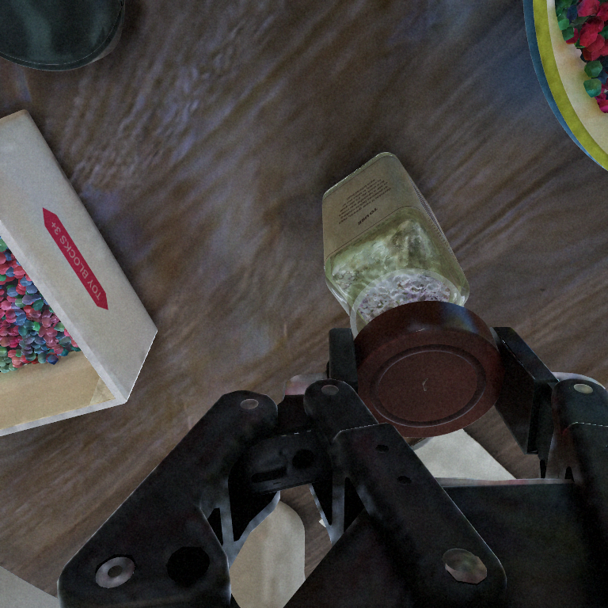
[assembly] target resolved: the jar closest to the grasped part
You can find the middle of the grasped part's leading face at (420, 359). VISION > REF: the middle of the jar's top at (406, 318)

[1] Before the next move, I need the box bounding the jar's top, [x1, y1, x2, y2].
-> [350, 268, 464, 362]
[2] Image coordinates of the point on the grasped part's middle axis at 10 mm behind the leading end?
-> (425, 382)
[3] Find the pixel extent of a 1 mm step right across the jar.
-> 3.0
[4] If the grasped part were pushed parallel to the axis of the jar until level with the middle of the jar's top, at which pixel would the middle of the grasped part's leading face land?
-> (409, 322)
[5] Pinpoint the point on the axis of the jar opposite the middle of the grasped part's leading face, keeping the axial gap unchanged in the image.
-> (416, 354)
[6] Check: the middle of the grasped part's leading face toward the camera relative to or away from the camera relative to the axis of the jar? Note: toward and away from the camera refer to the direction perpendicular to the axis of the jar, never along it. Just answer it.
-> Away
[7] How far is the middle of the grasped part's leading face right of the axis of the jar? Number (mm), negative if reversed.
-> 0.6
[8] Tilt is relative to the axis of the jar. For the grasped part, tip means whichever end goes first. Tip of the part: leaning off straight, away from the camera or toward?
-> Toward
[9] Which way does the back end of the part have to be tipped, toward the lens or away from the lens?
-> Toward the lens
